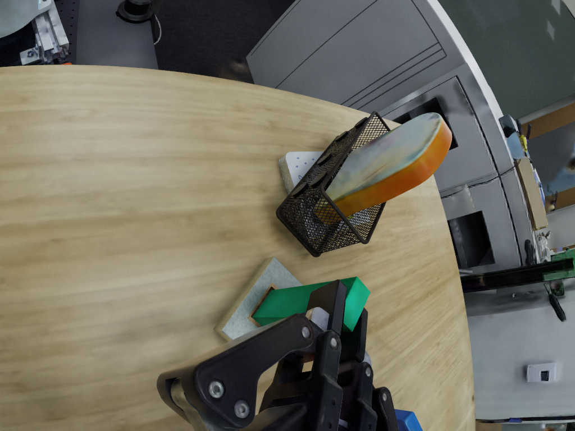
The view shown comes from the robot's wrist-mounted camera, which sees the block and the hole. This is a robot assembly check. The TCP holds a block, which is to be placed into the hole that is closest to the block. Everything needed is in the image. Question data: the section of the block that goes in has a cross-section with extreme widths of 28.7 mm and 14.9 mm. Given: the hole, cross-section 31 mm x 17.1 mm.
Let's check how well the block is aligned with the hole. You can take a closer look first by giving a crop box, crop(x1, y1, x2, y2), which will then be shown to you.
crop(220, 230, 390, 400)
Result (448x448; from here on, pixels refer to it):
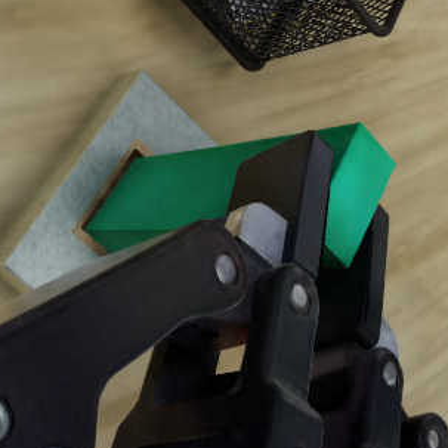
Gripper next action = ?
Move the block 1 mm up in the image and 1 mm away from the camera. Then slide it straight in.
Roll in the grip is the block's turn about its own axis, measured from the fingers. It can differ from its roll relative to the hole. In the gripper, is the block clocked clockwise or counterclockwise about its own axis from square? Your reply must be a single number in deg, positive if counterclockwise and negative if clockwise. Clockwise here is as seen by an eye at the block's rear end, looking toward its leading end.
-1
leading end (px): (127, 208)
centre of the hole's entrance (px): (128, 204)
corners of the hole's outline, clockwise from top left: (135, 147), (172, 182), (120, 261), (80, 227)
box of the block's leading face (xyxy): [83, 157, 167, 261]
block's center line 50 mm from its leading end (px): (235, 203)
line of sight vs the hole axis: 32 deg
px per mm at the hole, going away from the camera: 2.8
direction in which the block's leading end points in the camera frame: [-0.59, 0.28, 0.76]
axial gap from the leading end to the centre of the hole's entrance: 1 mm
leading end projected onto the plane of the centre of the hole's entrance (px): (125, 208)
